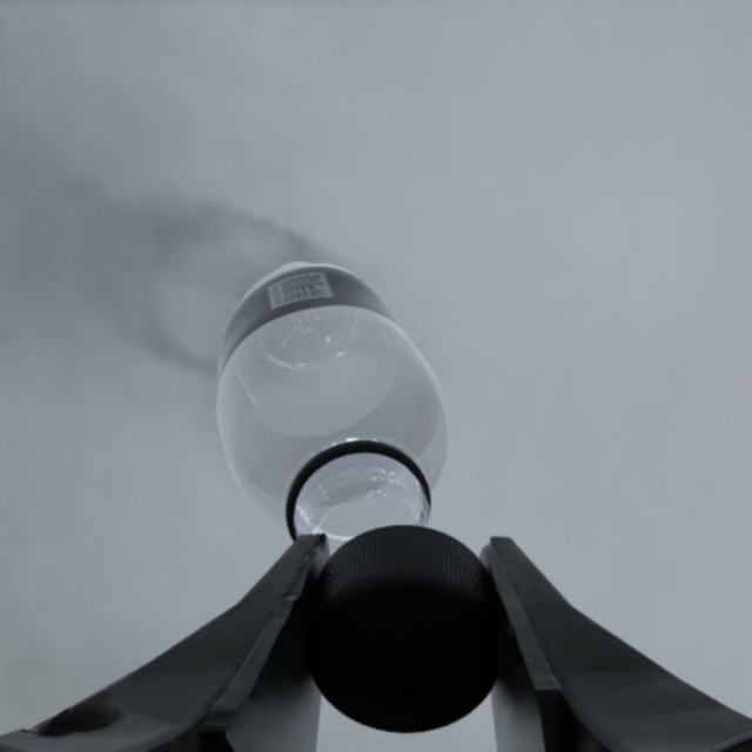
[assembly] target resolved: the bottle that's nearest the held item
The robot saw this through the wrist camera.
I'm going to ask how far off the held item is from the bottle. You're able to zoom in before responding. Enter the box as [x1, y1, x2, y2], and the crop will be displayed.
[200, 330, 590, 720]
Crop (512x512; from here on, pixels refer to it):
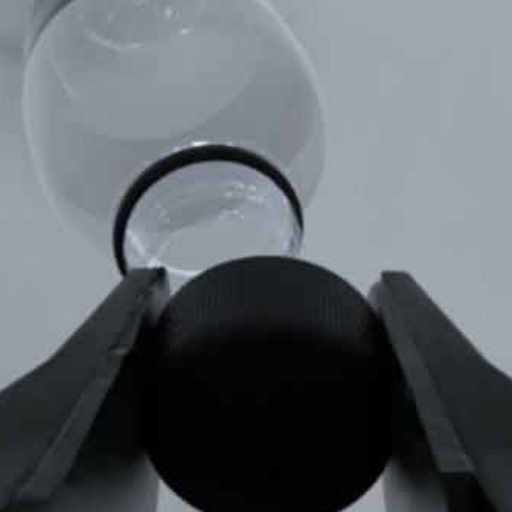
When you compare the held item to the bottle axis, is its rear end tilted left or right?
Left
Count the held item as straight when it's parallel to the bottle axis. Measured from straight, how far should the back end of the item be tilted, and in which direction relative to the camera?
3°, away from the camera
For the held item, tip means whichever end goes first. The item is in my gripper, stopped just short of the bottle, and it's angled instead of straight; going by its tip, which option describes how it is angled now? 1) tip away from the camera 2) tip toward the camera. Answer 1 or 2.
1
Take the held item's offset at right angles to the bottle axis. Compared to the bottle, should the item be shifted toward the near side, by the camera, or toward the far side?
Toward the far side, 3 mm.
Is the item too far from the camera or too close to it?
Too close to the camera, by 3 mm.
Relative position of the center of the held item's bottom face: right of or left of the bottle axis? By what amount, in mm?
Right, 3 mm
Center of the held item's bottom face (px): [268, 358]
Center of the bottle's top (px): [224, 284]
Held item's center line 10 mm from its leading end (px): [268, 410]
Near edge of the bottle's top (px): [201, 214]
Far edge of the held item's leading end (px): [296, 451]
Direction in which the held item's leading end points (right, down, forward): [0.04, -0.35, 0.94]
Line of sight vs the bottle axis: 34°
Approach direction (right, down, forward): [-0.17, -0.35, 0.92]
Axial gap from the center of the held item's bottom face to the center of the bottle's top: 24 mm
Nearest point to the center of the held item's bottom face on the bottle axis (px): [254, 384]
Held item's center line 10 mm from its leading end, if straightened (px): [285, 409]
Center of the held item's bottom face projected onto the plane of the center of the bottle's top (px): [236, 261]
